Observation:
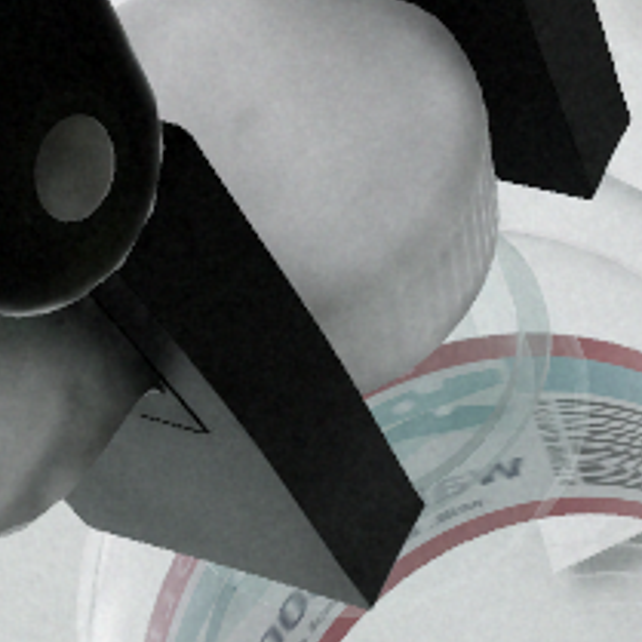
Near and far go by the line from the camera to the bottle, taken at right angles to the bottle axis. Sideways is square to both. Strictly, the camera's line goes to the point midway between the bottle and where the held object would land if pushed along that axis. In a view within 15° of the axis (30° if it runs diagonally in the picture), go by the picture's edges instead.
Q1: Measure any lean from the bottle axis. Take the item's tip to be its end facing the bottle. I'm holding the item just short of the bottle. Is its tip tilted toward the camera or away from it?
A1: Away from the camera.

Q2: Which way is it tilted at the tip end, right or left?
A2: left
